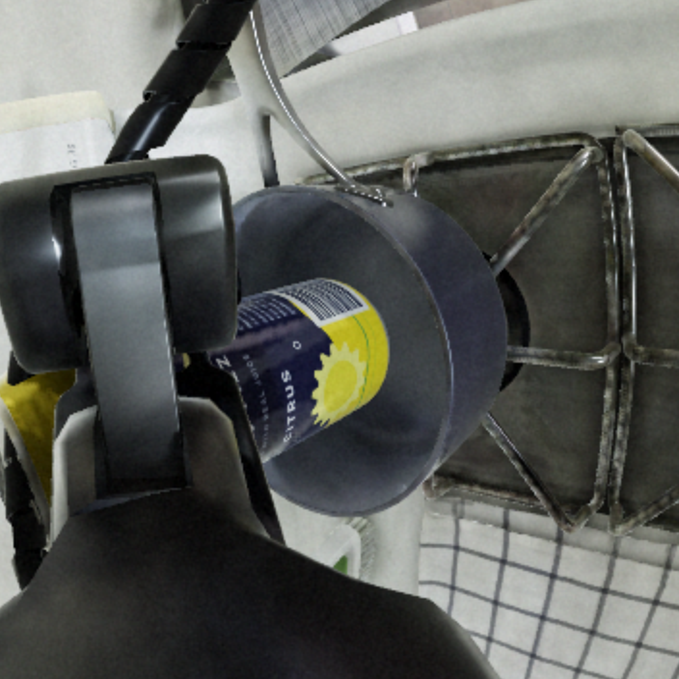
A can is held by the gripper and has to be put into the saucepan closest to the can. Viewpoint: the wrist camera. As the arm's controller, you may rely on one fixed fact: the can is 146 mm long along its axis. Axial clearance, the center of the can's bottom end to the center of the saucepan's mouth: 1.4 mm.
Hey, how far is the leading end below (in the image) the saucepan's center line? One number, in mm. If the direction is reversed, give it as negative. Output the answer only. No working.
-0.4
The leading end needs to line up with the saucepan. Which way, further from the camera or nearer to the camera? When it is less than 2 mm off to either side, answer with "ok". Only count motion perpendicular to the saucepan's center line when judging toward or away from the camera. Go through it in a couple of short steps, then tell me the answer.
Leading end at [342, 340], saucepan at [293, 361]
Gap along the axis ≈ 1.4 mm
Pushed straight in, it lands at [344, 339]
Its miss has a component of 55.1 px nearer to the camera
Scale that way ≈ 1.61 px/mm
Offset = 55.1 / 1.61 = 34.2 mm
Answer: further
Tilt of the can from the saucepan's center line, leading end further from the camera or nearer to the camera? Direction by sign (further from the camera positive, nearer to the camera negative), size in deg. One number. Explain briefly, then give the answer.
Leading end at [342, 340]
50 mm back along its center line: [259, 374]
If it were straight, that would be at [260, 374]
The difference has a component of 0.5 px further from the camera
At about 1.78 px/mm, that's 0.5 / 1.78 = 0.3 mm
Its back end leans asin(0.3 / 50) = 0° that way
Answer: 0
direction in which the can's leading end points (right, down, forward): [0.76, -0.29, 0.58]
